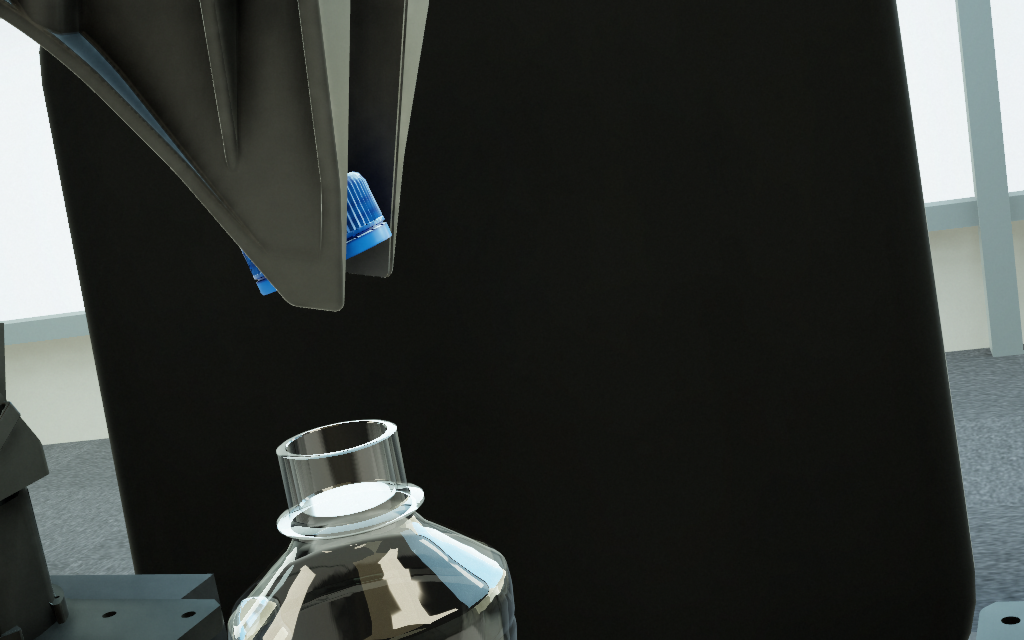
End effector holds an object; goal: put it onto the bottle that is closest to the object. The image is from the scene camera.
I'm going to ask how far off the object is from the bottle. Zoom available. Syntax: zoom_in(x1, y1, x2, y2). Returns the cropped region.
zoom_in(180, 150, 550, 520)
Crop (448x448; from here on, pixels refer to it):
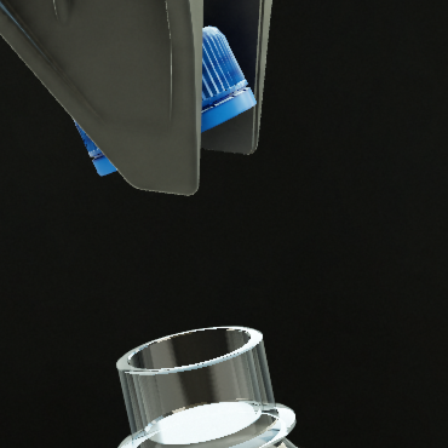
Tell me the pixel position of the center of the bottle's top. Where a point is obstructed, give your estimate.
(189, 347)
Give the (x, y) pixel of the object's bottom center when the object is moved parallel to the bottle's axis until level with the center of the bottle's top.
(214, 319)
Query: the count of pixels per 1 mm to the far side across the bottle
1.5
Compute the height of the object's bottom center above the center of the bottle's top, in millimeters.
35
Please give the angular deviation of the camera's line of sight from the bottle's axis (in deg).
75
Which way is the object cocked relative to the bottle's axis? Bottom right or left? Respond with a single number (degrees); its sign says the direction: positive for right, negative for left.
14
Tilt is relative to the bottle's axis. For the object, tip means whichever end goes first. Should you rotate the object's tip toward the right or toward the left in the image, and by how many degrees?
Toward the left, 14°
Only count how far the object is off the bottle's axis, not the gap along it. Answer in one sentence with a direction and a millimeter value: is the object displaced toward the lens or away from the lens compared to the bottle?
It is displaced 16 mm away from the lens.
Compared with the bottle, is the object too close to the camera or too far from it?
Too far
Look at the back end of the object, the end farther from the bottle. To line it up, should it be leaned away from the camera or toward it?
Toward it
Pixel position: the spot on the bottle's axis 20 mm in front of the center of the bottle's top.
(167, 241)
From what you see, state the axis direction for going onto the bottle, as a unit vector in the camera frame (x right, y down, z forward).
[0.16, 0.96, 0.21]
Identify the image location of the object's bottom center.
(178, 139)
